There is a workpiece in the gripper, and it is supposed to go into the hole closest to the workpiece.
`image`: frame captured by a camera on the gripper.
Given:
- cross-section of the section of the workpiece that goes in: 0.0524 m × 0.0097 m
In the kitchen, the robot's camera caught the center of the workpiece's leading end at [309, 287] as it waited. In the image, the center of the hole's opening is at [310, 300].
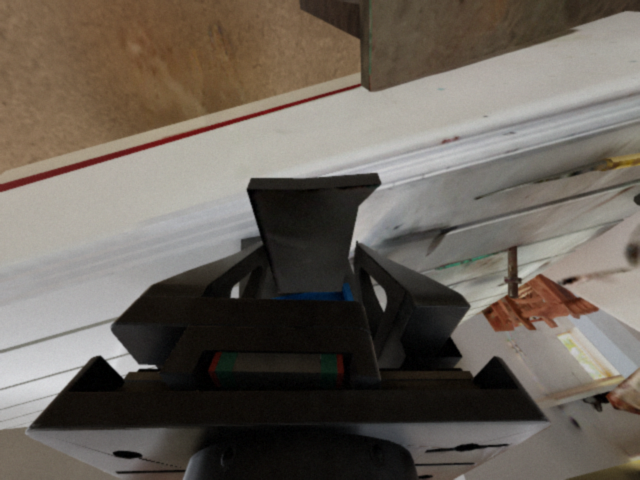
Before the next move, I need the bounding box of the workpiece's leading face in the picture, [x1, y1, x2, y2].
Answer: [277, 281, 341, 293]
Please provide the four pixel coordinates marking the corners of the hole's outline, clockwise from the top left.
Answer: [273, 299], [343, 285], [348, 302], [275, 318]
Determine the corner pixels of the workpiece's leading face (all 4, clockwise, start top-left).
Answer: [279, 282], [340, 281], [341, 291], [277, 293]
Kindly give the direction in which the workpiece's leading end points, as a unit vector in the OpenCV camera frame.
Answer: [0.03, 0.67, 0.74]
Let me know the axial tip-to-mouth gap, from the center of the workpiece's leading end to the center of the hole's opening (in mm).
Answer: 0.7 mm
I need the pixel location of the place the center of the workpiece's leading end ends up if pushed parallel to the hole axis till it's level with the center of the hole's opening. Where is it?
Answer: [309, 287]
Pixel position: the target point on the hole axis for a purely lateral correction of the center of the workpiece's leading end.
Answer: [310, 300]
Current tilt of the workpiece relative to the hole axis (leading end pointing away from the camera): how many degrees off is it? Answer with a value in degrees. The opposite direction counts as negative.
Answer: -4.4
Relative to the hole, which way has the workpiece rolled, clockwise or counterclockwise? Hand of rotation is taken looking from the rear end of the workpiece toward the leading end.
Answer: Clockwise
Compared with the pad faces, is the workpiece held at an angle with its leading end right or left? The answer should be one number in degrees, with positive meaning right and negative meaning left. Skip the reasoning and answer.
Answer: 4.7
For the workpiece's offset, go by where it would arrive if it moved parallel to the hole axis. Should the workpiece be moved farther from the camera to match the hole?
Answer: No
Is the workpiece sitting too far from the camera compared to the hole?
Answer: Yes
